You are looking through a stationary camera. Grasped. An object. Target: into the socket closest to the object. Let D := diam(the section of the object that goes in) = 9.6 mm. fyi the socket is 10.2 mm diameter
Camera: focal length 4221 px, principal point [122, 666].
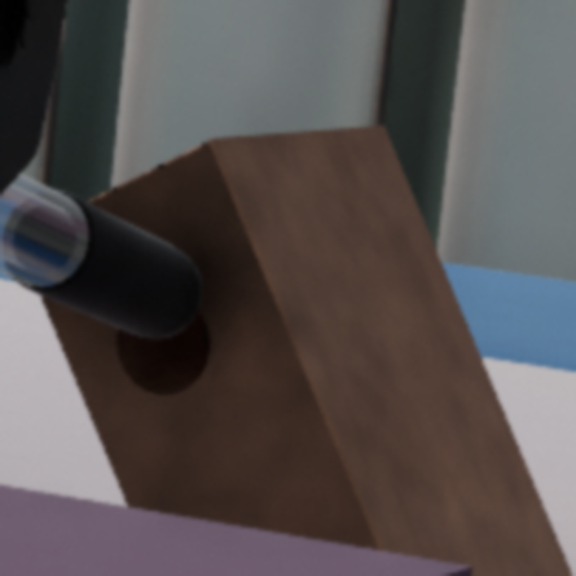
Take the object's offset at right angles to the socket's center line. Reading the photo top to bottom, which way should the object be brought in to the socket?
Toward the bottom
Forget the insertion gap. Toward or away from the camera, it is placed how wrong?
Too much toward the camera
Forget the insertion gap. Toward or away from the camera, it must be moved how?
Away from the camera
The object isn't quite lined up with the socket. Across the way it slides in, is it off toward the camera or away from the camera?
toward
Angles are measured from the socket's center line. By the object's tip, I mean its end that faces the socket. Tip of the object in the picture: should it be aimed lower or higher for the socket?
higher
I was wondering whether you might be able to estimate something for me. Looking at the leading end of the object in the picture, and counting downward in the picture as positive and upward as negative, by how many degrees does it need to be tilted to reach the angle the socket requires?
-14°
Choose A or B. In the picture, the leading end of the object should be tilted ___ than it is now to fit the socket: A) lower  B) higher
B
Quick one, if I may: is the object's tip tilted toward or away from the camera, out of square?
Away
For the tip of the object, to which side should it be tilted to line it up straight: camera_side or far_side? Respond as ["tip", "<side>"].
["tip", "camera_side"]
